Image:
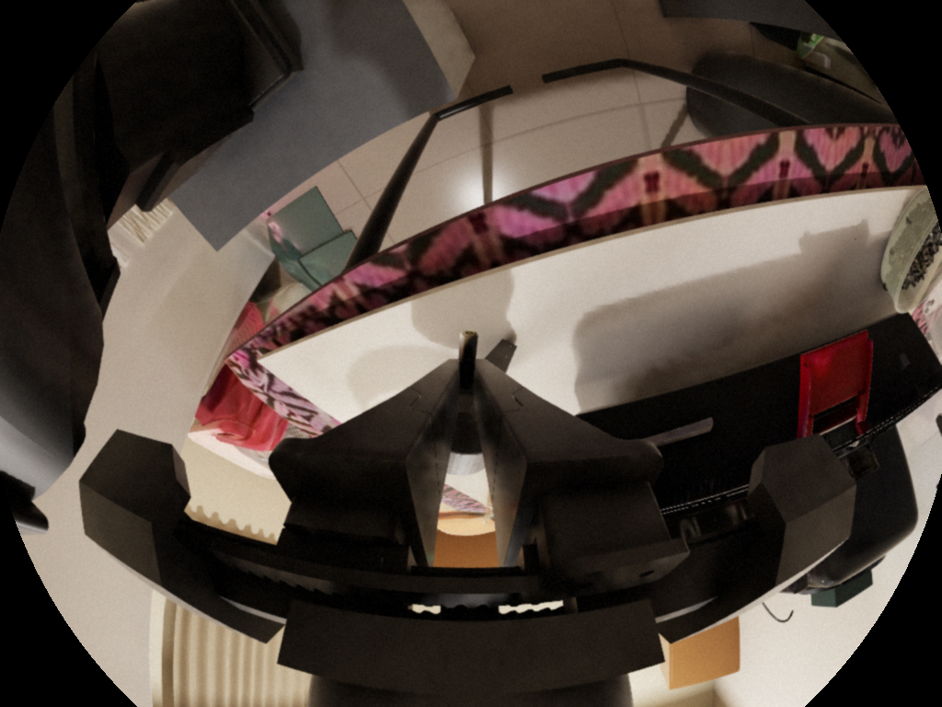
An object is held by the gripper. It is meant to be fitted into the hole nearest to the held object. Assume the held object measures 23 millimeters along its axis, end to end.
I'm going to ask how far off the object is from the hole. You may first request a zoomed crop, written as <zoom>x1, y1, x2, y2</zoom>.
<zoom>370, 290, 520, 440</zoom>
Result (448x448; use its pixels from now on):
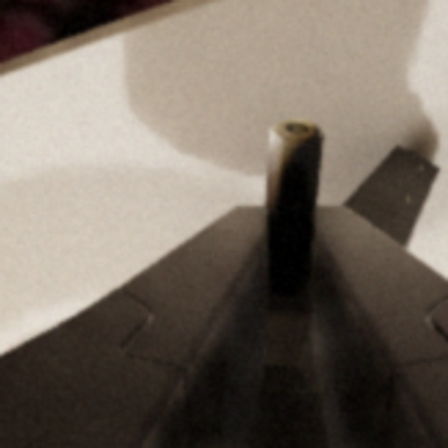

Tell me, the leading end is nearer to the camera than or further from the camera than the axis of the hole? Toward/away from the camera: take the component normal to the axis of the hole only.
Further

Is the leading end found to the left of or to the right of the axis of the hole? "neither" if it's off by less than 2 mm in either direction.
Left

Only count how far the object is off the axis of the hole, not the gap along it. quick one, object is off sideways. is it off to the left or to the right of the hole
to the left

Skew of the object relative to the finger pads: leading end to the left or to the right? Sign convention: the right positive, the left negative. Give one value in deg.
-3.7

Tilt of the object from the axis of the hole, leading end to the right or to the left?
Right

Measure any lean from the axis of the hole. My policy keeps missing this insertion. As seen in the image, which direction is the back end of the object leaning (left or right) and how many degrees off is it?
Left, 7.1 degrees

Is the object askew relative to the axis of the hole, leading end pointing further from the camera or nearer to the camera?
Nearer

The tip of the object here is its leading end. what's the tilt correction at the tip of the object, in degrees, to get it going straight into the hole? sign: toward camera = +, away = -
-20.0°
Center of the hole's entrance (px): [288, 350]
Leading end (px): [283, 285]
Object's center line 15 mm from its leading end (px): [292, 187]
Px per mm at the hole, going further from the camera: 6.6
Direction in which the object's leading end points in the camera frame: [-0.08, 0.85, 0.51]
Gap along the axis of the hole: 6.0 mm
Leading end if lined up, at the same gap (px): [295, 327]
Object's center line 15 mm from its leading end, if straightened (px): [299, 218]
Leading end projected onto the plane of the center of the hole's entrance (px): [278, 309]
